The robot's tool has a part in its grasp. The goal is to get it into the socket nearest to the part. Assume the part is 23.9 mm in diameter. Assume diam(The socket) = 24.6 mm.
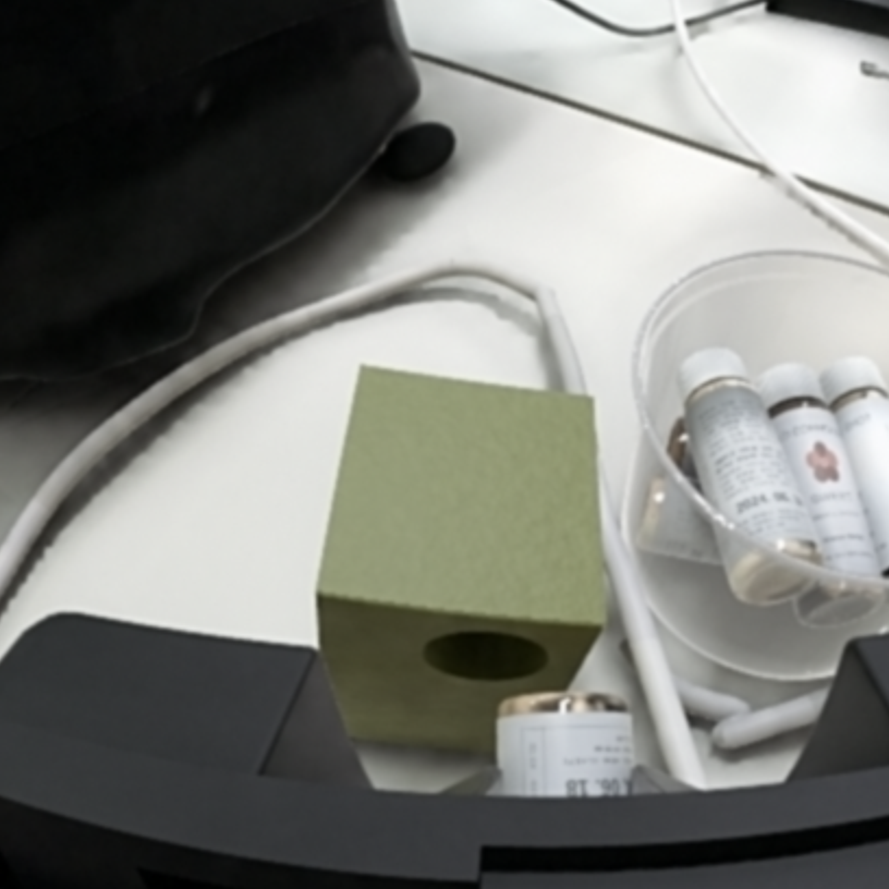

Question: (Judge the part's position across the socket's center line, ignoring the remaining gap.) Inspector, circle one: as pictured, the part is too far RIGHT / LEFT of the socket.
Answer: Right
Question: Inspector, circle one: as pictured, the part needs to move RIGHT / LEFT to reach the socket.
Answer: Left
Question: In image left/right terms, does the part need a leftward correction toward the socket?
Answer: Yes
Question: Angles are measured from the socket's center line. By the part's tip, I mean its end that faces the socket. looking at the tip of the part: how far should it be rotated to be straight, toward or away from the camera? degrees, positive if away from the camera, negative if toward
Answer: +13.3°
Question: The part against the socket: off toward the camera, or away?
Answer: toward the camera
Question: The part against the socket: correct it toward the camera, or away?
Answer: away
